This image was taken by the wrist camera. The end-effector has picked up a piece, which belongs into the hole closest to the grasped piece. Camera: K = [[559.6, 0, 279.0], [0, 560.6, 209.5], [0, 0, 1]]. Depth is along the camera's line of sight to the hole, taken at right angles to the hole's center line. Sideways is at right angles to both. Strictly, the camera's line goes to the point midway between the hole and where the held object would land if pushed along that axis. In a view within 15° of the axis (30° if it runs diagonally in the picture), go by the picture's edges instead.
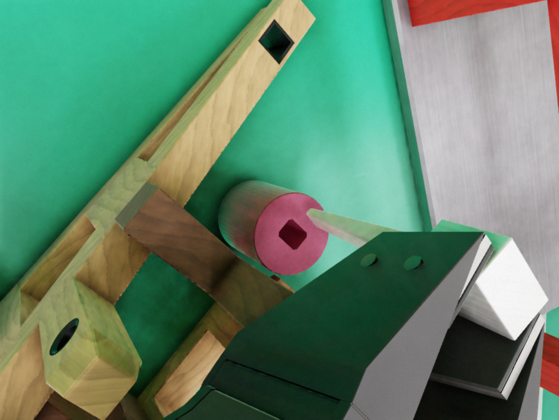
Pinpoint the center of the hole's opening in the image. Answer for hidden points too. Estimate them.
[292, 234]
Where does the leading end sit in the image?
[313, 217]
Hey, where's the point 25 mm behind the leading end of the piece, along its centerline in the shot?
[353, 231]
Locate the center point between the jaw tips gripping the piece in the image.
[460, 274]
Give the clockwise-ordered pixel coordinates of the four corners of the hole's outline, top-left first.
[290, 217], [308, 234], [295, 251], [276, 234]
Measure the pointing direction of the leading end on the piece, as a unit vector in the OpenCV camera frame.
[-0.43, -0.16, 0.89]
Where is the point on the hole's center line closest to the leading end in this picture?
[300, 238]
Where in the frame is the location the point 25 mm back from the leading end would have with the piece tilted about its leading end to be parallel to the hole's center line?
[353, 231]
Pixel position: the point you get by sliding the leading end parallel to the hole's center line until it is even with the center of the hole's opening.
[305, 214]
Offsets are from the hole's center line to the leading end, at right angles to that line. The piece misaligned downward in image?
No
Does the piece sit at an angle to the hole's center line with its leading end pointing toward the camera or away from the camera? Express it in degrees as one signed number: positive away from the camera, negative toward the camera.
0
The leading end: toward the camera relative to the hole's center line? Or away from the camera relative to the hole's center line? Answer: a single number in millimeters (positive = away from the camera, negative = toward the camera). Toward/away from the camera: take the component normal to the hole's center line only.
1.6
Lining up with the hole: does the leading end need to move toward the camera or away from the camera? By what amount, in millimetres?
toward, 1.6 mm
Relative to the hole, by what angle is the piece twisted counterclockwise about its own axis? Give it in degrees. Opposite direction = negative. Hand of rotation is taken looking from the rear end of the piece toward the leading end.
-6
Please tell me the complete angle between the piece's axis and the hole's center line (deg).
0°
